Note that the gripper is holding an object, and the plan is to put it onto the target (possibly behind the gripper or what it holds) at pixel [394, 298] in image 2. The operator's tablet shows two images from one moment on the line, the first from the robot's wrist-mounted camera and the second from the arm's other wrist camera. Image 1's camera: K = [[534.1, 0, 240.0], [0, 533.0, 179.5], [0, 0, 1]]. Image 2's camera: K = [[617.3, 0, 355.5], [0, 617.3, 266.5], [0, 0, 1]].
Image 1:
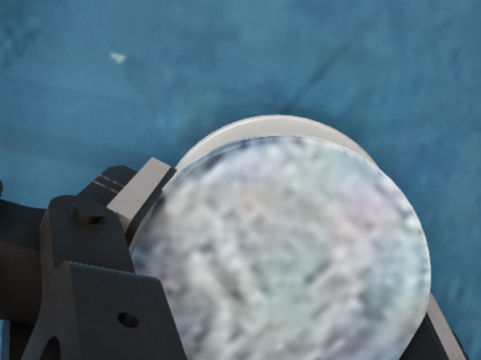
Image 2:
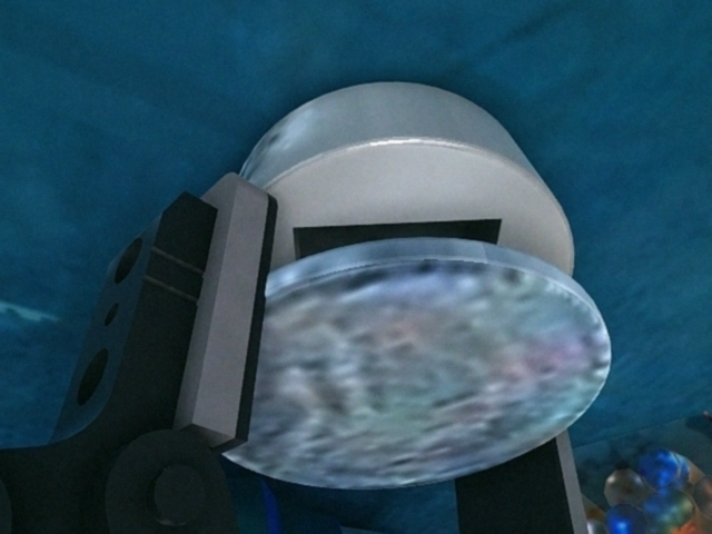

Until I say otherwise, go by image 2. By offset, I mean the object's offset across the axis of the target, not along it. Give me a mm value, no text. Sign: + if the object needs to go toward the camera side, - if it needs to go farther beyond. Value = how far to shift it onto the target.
6
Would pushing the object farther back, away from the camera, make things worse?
Yes
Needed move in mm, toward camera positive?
6 mm
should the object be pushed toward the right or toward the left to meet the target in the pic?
toward the right
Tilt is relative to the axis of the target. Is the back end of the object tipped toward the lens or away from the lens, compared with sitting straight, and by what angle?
Away from the lens, 6°
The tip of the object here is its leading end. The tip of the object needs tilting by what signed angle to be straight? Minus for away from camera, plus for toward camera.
-6°
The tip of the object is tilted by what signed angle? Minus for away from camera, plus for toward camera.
+6°
